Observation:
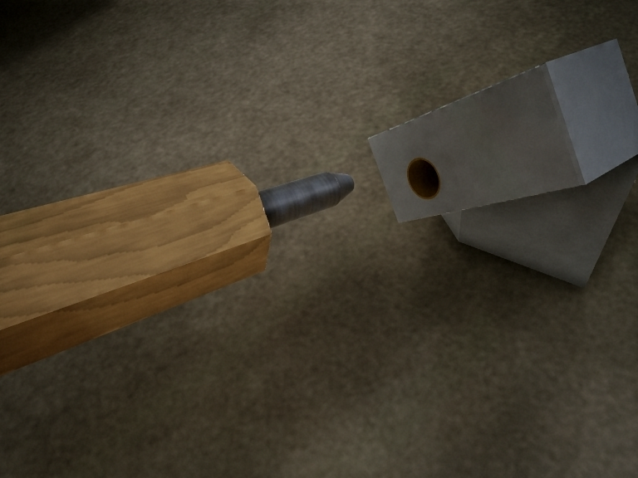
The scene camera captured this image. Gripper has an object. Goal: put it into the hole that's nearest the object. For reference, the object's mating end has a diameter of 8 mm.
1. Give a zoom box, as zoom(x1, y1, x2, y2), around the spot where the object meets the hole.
zoom(230, 10, 480, 260)
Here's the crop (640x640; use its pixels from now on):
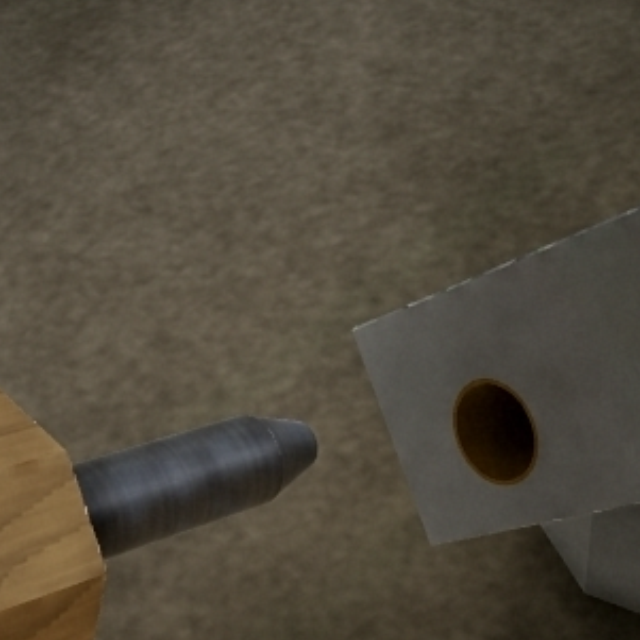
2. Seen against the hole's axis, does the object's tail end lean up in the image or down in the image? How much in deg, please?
3.2° up
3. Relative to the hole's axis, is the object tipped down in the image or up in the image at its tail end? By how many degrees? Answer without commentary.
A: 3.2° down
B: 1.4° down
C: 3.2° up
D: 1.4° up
C
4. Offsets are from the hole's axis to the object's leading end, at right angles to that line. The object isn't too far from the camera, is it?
No, it isn't.
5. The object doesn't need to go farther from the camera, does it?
Yes, it does.
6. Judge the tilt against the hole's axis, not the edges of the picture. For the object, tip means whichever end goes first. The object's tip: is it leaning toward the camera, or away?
away
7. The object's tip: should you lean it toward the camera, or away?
toward
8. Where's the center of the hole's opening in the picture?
(494, 432)
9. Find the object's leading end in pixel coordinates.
(303, 443)
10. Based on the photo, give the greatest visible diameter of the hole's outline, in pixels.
101
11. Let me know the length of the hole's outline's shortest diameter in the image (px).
72
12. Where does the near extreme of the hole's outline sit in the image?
(529, 418)
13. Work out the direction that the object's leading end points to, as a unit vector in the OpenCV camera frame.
[0.75, -0.29, 0.59]
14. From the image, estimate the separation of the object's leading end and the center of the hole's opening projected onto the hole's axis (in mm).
24
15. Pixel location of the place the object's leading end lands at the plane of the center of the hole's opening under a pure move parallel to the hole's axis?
(484, 369)
